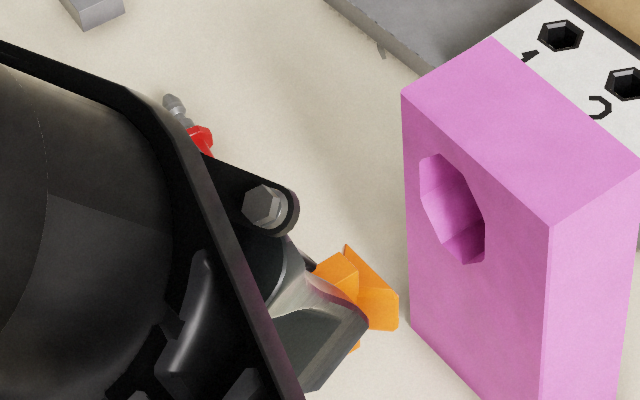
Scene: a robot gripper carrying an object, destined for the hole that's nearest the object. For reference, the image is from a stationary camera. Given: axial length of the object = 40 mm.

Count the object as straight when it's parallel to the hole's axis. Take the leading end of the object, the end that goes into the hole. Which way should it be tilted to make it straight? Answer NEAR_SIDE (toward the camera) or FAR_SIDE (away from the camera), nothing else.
NEAR_SIDE
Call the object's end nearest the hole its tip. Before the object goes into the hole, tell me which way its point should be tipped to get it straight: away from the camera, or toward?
Toward
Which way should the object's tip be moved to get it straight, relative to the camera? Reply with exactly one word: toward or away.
toward
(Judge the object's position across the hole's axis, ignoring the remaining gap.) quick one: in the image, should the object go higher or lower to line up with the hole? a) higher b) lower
a
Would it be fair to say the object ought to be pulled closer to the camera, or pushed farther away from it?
pulled
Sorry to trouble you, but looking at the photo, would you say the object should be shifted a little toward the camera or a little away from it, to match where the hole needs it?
toward
